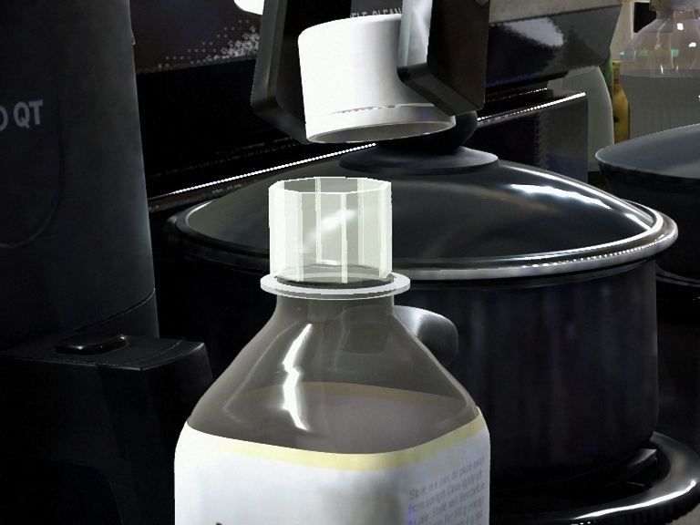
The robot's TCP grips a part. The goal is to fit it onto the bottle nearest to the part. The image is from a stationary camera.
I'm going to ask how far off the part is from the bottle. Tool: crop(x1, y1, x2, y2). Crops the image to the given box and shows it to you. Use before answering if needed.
crop(210, 0, 610, 400)
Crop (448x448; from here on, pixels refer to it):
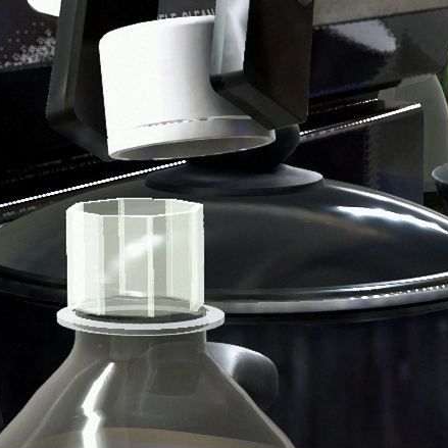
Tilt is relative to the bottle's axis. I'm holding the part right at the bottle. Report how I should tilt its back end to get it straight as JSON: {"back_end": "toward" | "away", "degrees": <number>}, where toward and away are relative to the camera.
{"back_end": "toward", "degrees": 11}
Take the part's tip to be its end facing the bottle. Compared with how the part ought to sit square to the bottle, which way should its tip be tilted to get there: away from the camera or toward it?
Away from the camera
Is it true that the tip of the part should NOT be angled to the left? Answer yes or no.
no
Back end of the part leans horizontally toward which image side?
Left
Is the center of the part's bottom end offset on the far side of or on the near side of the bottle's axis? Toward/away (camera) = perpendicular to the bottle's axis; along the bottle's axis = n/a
Near side
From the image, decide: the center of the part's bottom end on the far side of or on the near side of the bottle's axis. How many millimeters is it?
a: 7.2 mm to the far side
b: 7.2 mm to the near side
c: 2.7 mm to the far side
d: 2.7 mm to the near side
b
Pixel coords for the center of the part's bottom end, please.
[192, 150]
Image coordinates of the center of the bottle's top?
[134, 206]
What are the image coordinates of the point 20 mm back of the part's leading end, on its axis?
[180, 43]
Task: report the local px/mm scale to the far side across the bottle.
0.7
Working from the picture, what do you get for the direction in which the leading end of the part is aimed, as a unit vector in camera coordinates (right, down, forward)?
[0.11, 0.99, -0.03]
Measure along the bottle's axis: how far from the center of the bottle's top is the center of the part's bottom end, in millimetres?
11.2 mm
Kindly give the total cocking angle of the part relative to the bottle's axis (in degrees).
12 degrees
